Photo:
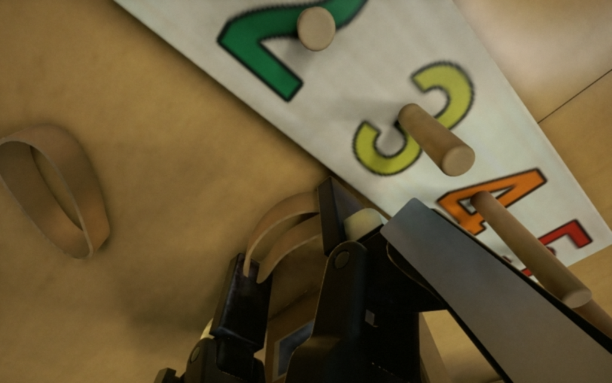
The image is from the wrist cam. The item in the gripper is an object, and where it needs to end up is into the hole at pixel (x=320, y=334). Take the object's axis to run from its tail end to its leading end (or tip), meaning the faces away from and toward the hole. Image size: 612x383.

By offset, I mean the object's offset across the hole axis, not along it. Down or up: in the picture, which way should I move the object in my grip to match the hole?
down

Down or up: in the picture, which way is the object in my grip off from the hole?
up
